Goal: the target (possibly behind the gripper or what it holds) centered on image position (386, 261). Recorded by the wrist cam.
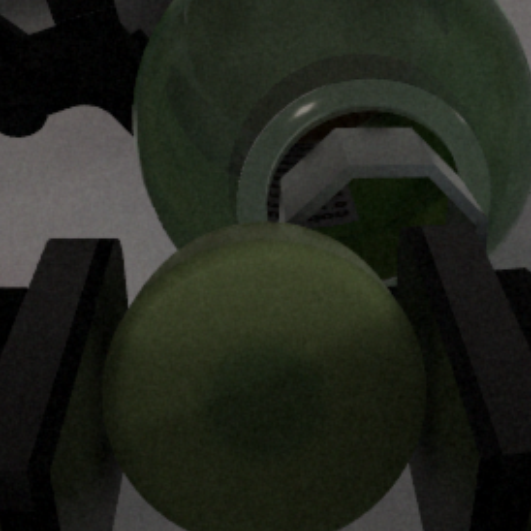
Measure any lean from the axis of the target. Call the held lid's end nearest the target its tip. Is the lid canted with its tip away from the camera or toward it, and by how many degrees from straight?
Tip away from the camera, 17°
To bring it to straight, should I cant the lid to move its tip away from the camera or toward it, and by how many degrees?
Tip toward the camera, 17°
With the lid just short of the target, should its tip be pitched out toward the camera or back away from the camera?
Out toward the camera
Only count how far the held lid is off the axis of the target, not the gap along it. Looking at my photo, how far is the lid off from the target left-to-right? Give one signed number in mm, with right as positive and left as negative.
-14.6 mm
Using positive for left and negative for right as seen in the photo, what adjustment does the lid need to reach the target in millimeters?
-14.6 mm
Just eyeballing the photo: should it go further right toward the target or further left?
It should go further right.
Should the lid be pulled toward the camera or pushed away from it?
pulled
